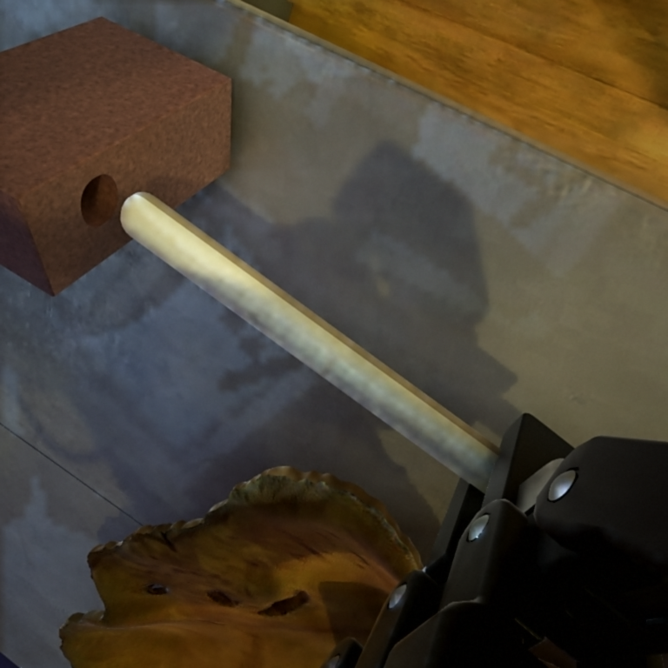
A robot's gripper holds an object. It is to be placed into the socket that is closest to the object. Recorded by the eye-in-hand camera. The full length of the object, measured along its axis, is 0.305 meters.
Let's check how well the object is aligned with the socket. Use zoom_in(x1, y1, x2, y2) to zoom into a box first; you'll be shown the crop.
zoom_in(20, 60, 290, 330)
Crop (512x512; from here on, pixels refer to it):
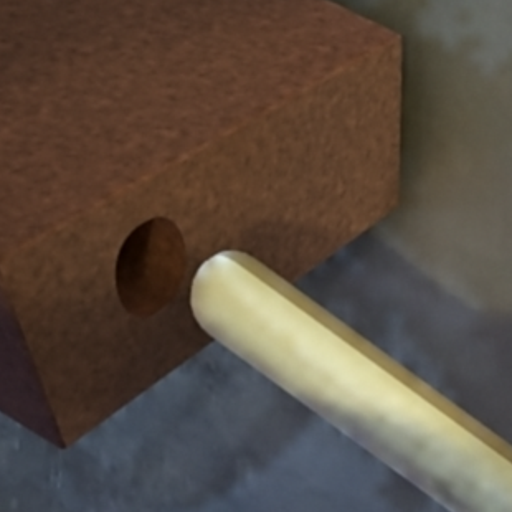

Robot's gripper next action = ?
Tilt the object's rear end 6° up in the image and 10° towards the camera, pivoting on its leading end. Move the object 2 mm down in the image and 6 mm away from the camera. Then push it straight in.
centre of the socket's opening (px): (151, 268)
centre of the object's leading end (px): (204, 277)
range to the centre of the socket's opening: 13.6 cm
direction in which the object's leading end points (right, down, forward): [-0.82, -0.58, 0.02]
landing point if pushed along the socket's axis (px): (130, 236)
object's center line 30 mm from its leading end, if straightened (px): (420, 398)
